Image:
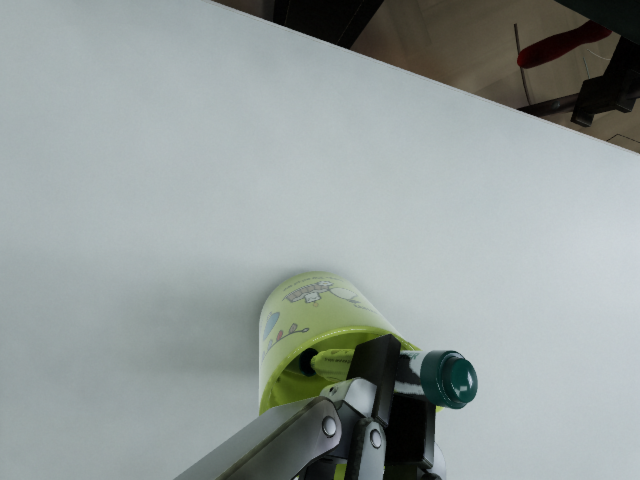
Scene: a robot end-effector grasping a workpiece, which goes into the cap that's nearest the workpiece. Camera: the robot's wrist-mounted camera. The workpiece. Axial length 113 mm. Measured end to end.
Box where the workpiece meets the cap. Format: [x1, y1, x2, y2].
[260, 310, 360, 410]
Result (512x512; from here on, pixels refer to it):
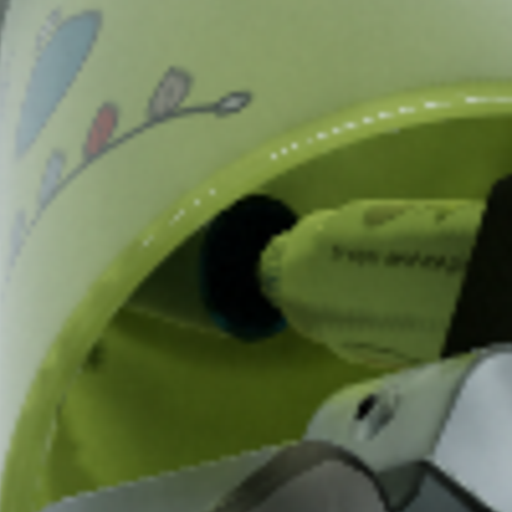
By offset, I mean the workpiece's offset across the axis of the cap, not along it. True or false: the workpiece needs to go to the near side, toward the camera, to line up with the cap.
False
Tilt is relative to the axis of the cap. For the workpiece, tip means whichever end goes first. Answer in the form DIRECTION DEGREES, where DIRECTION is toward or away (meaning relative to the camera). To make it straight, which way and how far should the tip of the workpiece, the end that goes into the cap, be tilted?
toward 5
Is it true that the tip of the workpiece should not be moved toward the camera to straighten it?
No
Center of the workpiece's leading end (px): [262, 268]
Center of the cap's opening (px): [256, 267]
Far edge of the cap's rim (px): [304, 272]
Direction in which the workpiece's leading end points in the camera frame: [-0.50, 0.26, 0.82]
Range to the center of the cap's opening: 22.3 cm
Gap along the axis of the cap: 5.6 mm
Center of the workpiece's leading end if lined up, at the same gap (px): [280, 269]
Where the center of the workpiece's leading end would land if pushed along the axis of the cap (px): [238, 265]
